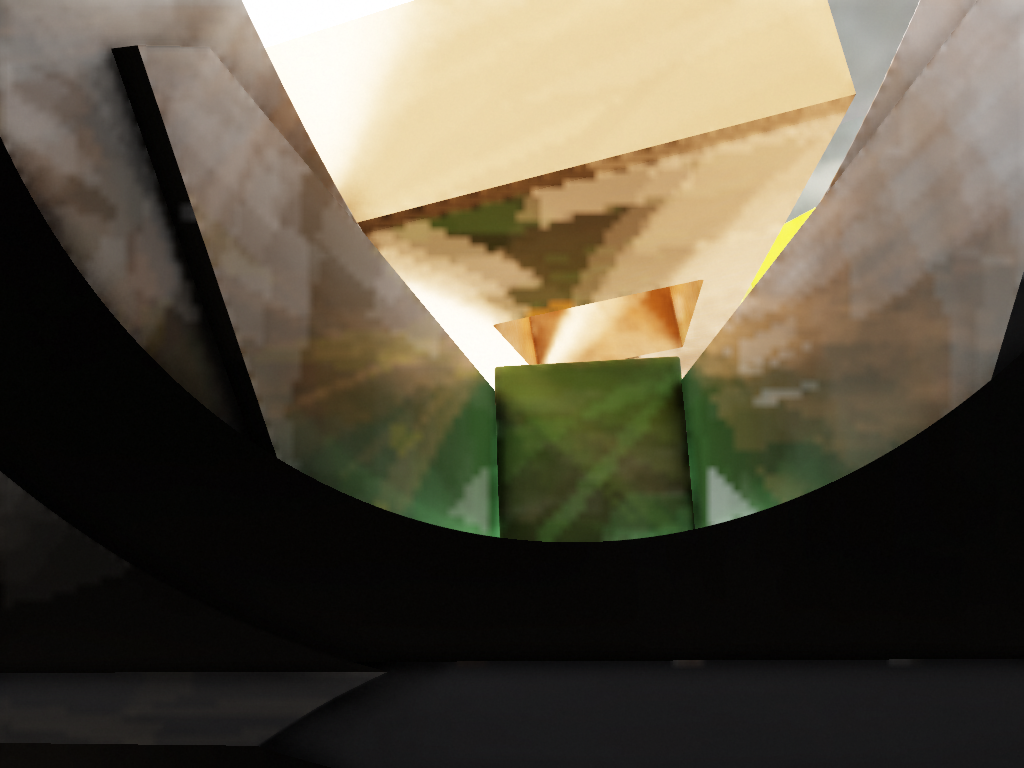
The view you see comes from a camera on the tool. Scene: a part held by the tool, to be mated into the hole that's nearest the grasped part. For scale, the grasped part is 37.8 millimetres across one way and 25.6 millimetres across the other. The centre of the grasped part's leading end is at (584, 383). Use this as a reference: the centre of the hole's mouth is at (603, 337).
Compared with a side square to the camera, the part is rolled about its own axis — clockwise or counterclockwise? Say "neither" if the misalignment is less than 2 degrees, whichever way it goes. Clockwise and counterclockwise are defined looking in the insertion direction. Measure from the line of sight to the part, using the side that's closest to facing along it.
neither
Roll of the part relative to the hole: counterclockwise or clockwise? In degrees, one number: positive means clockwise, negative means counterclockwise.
5.6
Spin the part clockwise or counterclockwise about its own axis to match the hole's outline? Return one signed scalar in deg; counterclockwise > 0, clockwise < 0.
5.6
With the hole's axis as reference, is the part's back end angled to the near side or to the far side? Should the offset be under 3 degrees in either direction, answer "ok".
ok
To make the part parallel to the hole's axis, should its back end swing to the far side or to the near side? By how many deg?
0.4 degrees to the near side
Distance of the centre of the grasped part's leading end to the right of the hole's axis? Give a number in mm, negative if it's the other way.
-4.7
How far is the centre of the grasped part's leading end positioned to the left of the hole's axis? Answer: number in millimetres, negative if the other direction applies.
4.7
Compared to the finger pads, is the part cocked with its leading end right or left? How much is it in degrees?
0.1 degrees left
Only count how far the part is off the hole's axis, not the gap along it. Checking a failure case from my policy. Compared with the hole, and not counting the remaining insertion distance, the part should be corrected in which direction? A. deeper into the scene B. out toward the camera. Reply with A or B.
A
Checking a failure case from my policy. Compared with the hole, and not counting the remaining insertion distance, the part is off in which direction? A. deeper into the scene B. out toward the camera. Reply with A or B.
B
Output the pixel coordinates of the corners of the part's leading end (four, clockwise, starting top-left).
(493, 365), (680, 355), (648, 395), (519, 402)
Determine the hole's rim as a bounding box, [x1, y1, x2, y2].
[492, 278, 704, 375]
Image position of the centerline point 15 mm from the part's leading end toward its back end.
(589, 473)
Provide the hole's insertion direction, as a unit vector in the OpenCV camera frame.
[-0.16, -0.97, 0.20]
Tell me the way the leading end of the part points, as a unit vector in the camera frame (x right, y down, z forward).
[-0.04, -0.98, 0.17]
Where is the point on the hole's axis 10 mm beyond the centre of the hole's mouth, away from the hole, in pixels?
(614, 393)
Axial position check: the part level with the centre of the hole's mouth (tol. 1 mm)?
No
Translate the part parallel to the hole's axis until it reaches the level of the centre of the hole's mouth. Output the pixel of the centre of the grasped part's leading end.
(575, 337)
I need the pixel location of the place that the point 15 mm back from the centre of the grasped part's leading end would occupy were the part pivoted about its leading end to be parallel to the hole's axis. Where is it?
(600, 472)
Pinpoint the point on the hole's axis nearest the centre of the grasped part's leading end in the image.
(612, 382)
